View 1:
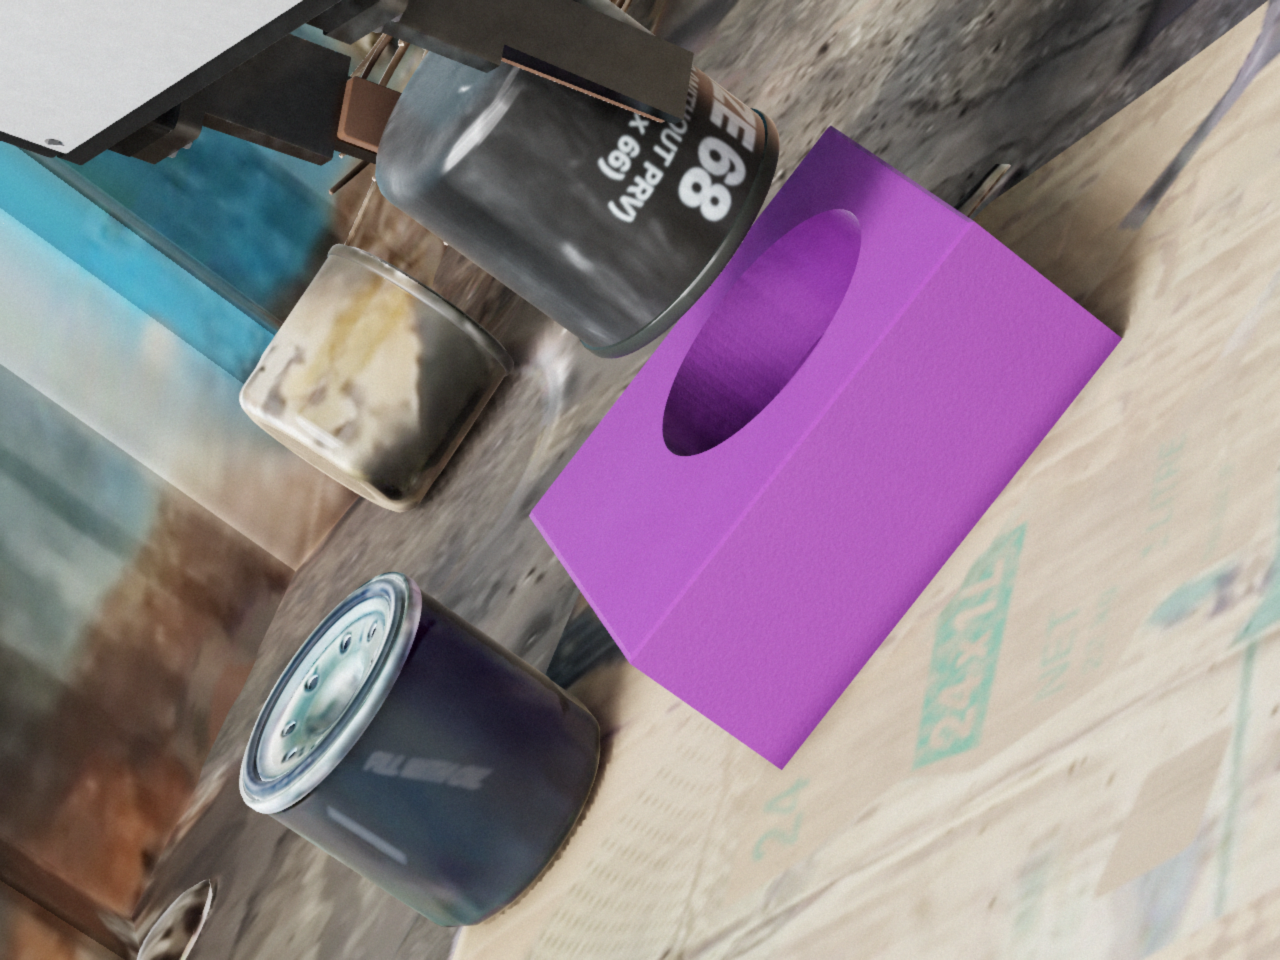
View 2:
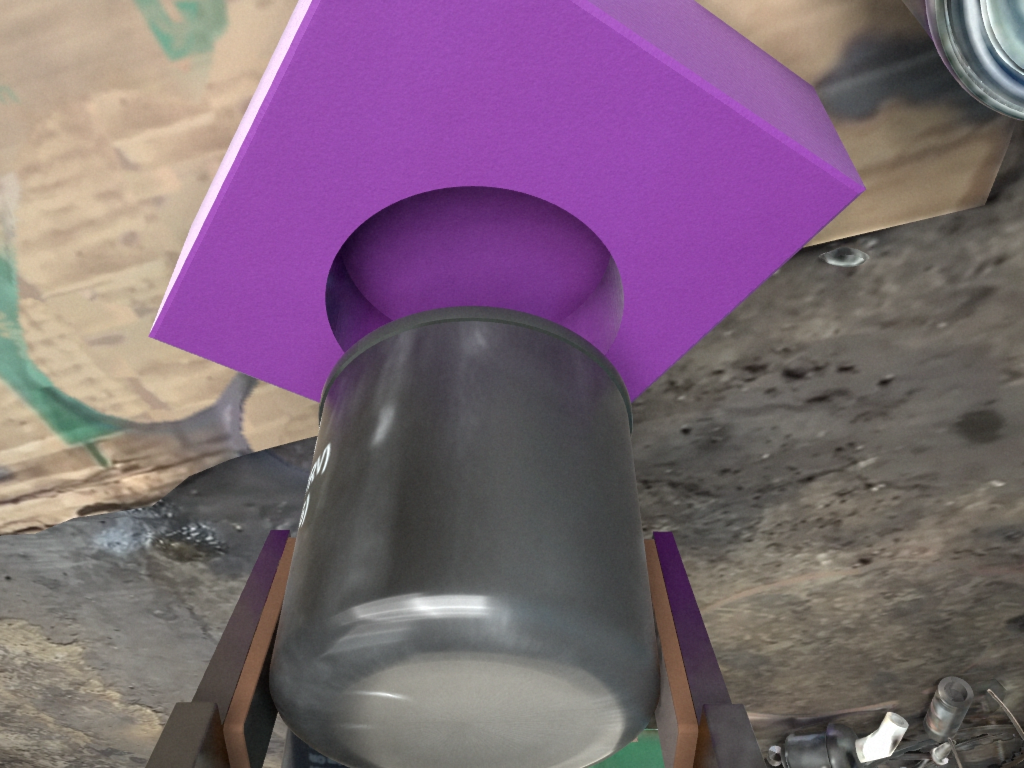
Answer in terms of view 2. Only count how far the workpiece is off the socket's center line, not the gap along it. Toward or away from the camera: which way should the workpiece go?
Toward the camera
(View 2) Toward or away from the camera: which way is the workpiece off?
Away from the camera
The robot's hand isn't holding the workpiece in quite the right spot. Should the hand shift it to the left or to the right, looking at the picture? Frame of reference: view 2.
It should shift it to the left.
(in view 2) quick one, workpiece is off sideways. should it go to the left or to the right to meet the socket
to the left
